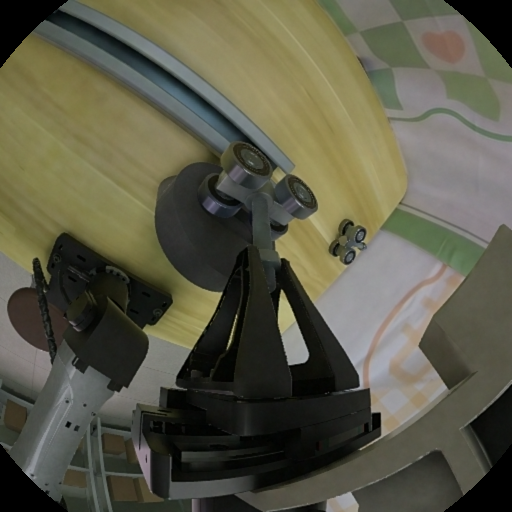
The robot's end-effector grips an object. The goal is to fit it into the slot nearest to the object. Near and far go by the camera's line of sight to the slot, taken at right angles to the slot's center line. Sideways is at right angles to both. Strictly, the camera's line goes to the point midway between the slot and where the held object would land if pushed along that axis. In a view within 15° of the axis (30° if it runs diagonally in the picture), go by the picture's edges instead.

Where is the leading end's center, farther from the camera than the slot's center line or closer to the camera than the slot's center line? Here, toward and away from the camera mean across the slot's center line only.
Closer
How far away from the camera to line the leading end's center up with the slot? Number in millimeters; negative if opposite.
15.1
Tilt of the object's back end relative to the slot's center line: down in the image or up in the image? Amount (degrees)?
Up, 8 deg
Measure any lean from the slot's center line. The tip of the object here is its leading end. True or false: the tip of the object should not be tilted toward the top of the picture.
False
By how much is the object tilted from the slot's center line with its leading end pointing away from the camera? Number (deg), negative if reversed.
7
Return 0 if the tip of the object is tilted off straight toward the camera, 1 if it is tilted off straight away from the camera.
1
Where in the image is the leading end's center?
(242, 211)
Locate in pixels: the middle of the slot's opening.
(233, 216)
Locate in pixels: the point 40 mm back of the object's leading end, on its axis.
(273, 181)
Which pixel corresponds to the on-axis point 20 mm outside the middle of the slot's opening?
(248, 205)
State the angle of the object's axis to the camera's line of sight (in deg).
51 deg
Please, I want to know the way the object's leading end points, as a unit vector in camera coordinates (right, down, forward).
[-0.59, 0.42, 0.69]
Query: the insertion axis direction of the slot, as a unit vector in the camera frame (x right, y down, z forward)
[-0.74, 0.37, 0.57]
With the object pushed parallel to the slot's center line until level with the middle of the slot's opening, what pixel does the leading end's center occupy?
(226, 223)
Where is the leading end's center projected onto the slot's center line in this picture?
(248, 205)
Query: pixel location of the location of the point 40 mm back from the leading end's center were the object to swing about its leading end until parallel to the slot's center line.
(280, 186)
